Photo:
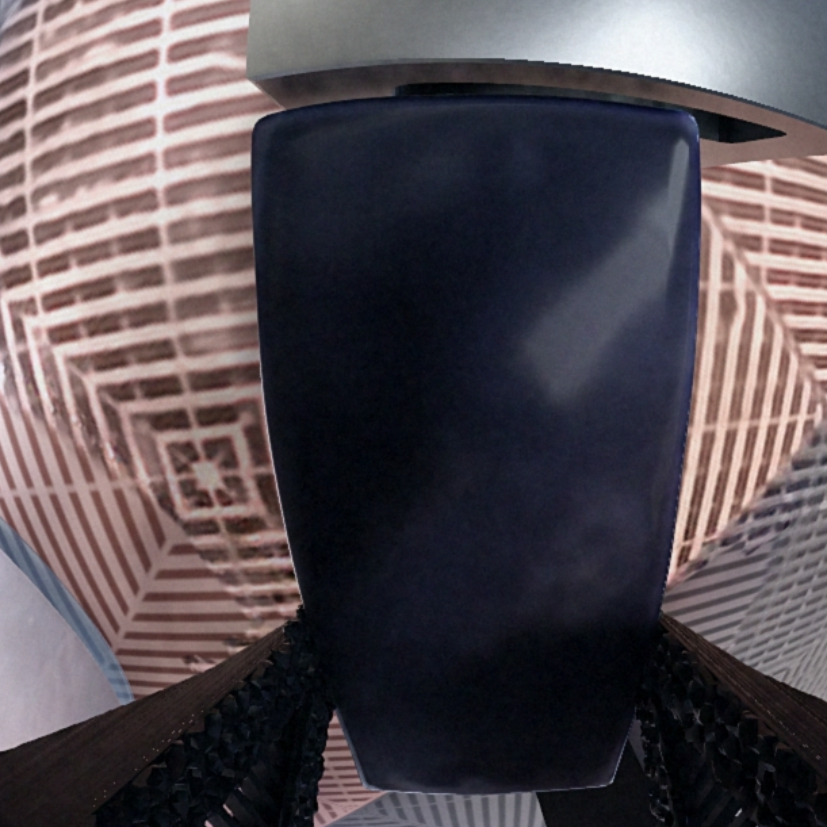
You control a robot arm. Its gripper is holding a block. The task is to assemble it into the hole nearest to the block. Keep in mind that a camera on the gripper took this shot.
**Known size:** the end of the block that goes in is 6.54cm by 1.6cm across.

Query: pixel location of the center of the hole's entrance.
[599, 108]
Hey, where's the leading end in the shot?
[472, 102]
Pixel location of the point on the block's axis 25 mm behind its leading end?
[473, 261]
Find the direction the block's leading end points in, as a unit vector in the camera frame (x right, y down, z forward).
[-0.01, -0.95, -0.32]
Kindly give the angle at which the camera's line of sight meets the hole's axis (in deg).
75°
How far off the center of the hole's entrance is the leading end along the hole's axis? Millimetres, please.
2.8 mm
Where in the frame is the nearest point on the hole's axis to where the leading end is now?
[600, 123]
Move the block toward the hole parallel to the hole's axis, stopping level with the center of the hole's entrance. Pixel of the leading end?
[472, 86]
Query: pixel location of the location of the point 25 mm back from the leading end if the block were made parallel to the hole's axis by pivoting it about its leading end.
[474, 261]
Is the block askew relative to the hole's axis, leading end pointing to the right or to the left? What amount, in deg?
0°
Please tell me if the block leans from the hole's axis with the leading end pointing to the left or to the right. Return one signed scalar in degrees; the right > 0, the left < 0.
0
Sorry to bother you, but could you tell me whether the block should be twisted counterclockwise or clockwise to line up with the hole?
Clockwise
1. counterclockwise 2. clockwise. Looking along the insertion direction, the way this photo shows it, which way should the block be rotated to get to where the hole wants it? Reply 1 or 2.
2
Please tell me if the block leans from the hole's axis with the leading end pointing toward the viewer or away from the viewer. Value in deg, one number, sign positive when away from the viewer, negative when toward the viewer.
5
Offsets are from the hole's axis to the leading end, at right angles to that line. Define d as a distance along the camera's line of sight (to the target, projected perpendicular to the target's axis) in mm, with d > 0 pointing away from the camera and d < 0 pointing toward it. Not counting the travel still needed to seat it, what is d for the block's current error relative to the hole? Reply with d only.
-14.0
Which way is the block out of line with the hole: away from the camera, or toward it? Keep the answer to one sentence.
It is out of line toward the camera.
